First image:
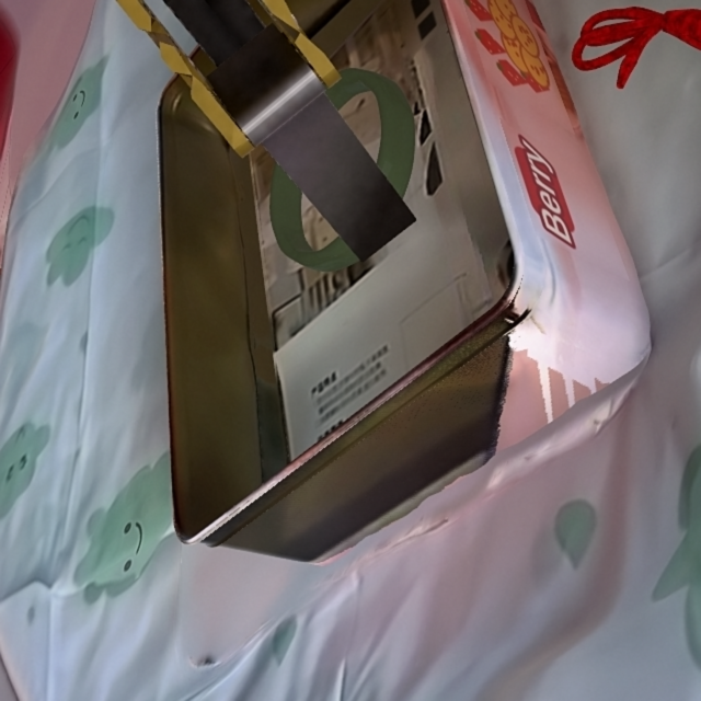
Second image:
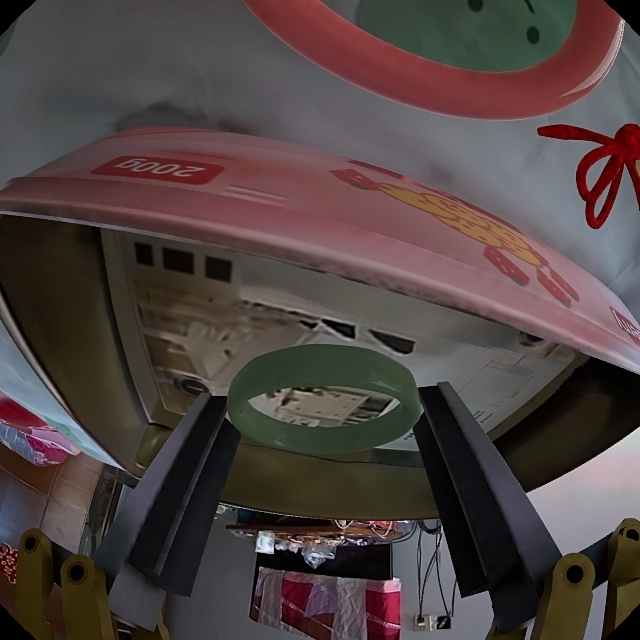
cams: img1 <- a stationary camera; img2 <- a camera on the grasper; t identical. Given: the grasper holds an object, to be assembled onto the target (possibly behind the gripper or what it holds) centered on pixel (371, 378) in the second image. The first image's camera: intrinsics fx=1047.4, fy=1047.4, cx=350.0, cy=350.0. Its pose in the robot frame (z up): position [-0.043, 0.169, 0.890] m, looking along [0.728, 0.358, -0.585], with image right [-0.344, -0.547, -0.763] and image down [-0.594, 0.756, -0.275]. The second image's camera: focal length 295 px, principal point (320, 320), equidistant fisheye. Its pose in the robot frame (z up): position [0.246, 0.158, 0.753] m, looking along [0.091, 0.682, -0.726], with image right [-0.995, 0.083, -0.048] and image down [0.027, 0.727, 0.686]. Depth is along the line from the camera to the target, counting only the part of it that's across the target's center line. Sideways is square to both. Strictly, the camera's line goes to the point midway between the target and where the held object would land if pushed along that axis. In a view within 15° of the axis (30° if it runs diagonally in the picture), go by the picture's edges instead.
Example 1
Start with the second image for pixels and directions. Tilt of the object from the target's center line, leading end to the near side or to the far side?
near side
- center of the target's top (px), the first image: (389, 212)
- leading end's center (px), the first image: (352, 175)
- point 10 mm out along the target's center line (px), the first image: (367, 201)
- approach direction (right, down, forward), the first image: [0.76, 0.28, 0.58]
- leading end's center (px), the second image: (324, 397)
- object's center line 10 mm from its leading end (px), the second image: (324, 421)
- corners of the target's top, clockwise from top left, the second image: (114, 140), (620, 308), (455, 454), (164, 409)
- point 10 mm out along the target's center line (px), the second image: (373, 400)
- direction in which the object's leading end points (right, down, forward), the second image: [0.01, -0.74, 0.67]
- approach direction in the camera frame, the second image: [0.05, -0.69, 0.73]
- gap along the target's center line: 8.4 mm
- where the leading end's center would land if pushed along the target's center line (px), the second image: (324, 378)
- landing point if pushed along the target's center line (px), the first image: (371, 184)
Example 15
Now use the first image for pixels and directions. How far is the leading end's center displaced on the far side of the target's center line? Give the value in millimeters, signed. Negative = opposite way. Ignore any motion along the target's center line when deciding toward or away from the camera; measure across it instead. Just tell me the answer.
17.4
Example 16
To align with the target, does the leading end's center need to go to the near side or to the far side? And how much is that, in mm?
17.4 mm to the near side
